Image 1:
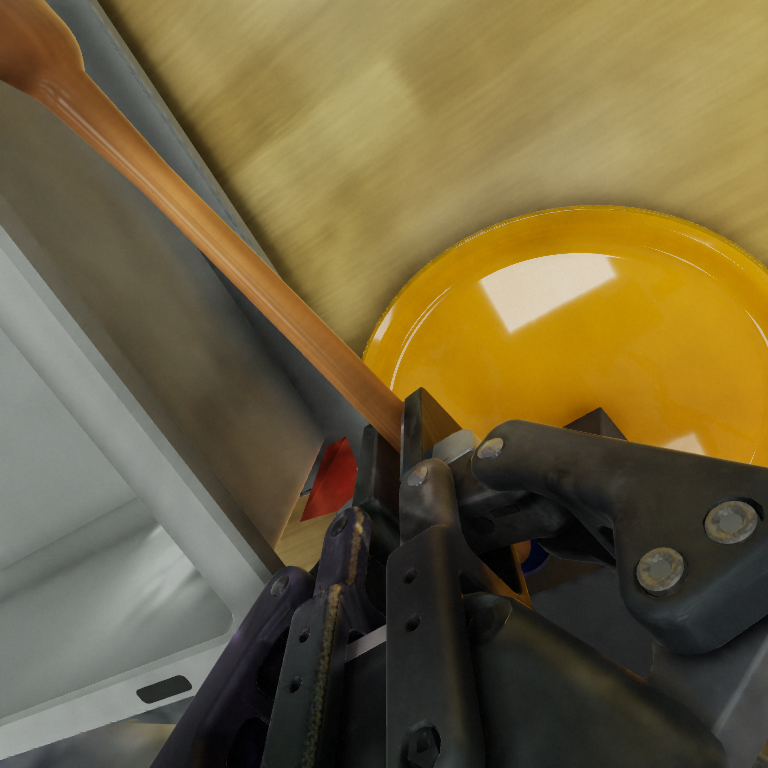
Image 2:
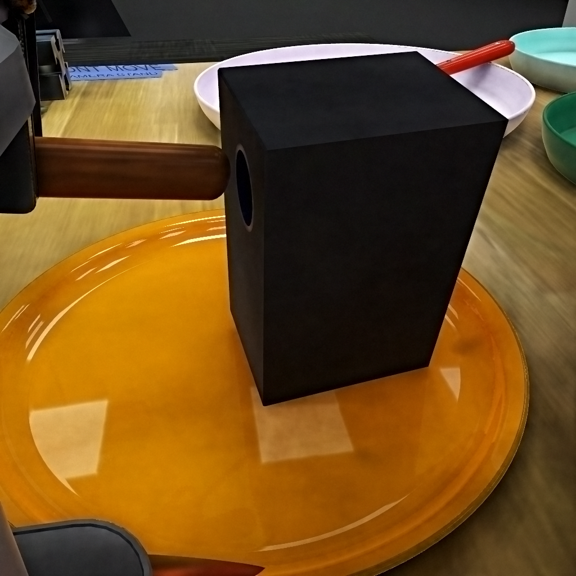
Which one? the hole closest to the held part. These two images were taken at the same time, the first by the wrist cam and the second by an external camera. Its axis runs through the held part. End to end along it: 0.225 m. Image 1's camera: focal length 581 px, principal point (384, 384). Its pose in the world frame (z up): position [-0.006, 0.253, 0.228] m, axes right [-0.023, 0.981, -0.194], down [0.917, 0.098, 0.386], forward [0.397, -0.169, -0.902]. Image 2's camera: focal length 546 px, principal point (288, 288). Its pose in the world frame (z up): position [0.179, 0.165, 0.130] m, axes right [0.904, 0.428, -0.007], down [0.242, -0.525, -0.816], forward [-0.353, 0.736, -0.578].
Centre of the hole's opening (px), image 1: (532, 549)
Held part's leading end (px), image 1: (523, 553)
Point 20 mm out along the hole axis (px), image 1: (493, 505)
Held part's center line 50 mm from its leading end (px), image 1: (421, 451)
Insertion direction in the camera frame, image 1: [0.66, 0.73, 0.17]
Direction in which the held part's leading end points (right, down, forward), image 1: [0.65, 0.68, 0.34]
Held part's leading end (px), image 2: (230, 173)
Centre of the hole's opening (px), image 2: (243, 188)
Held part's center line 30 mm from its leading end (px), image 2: (98, 167)
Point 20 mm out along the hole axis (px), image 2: (163, 200)
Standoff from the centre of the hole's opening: 3.4 mm
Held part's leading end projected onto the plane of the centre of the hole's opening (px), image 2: (244, 172)
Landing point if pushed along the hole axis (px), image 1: (529, 561)

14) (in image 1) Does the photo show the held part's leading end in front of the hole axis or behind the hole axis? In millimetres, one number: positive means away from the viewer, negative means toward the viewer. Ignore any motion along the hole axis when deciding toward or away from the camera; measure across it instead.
-4.0

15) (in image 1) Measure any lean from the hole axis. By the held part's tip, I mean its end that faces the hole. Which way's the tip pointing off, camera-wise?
Away from the camera.

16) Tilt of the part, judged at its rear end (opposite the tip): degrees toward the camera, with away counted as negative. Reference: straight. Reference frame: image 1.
10°

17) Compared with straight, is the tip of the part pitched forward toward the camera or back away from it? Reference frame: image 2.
The tip is pitched back away from the camera.

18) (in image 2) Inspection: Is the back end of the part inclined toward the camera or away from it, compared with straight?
The back end is inclined 2° toward the camera.
